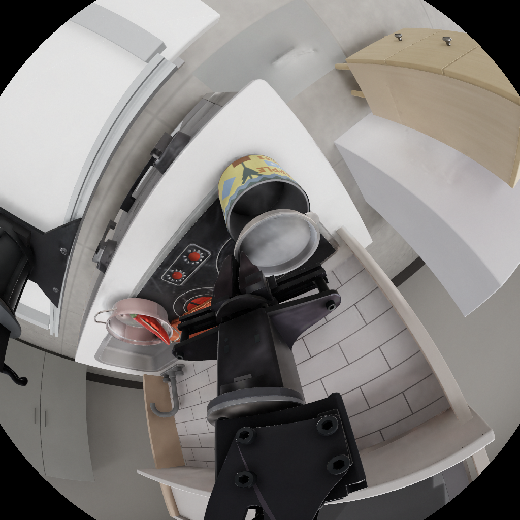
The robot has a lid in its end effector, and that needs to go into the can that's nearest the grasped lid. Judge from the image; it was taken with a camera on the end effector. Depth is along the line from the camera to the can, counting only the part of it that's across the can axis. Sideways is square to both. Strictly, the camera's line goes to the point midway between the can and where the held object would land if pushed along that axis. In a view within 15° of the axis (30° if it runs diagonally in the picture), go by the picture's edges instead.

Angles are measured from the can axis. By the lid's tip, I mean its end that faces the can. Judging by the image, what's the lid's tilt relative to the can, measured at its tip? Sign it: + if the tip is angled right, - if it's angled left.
3°
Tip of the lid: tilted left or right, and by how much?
Right by 3°
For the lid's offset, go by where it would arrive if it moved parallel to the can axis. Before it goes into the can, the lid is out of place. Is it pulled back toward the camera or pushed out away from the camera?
Pushed out
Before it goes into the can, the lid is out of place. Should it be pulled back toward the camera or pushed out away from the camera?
Pulled back
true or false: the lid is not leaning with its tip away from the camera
true
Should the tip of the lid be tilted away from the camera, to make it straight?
Yes
